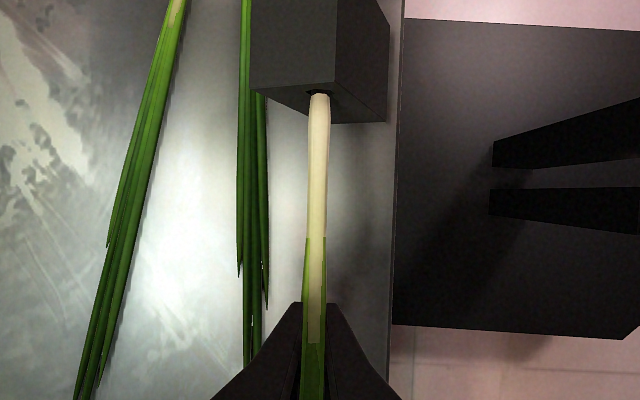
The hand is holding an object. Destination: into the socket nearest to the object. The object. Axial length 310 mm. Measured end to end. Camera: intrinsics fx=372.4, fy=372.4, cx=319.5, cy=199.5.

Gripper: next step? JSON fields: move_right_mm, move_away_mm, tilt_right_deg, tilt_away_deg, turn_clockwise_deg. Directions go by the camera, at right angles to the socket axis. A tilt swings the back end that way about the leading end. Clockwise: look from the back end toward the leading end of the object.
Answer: {"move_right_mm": 0.0, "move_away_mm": 0.1, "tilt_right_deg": 0, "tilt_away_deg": 11, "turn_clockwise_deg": 0}
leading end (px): (320, 93)
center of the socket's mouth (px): (320, 92)
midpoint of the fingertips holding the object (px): (314, 318)
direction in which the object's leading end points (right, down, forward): [0.03, -0.99, 0.17]

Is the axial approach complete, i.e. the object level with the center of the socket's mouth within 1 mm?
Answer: yes
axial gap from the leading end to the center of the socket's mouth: 0.2 mm
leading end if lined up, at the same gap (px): (320, 93)
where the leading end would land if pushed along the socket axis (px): (320, 92)
